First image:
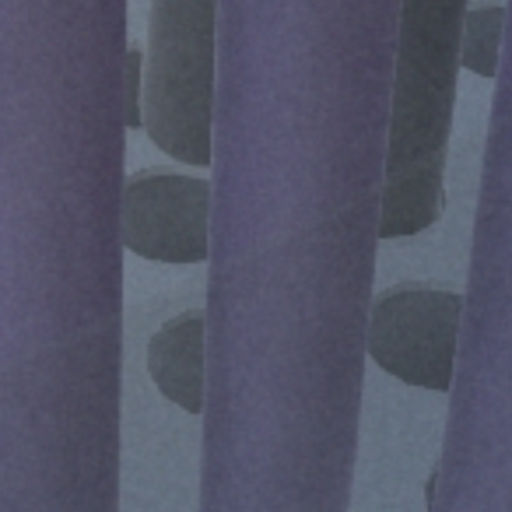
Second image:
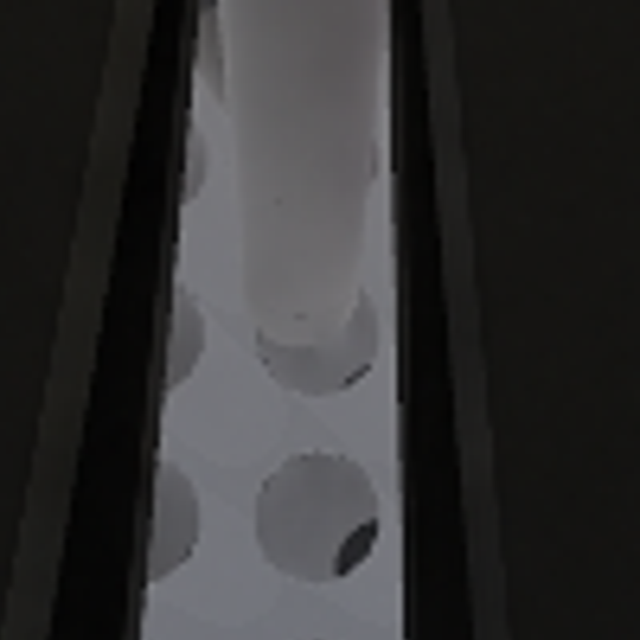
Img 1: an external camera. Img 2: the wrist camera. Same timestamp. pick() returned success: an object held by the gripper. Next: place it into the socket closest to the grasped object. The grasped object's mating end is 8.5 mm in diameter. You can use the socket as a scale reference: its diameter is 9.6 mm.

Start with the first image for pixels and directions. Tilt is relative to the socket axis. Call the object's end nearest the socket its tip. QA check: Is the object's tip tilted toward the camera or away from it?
The tip is tilted 8° away from the camera.
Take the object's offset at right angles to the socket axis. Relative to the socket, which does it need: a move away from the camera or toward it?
toward
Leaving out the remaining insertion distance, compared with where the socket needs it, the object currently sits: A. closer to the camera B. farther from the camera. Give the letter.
B
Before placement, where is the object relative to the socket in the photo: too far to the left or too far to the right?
It's too far to the right.
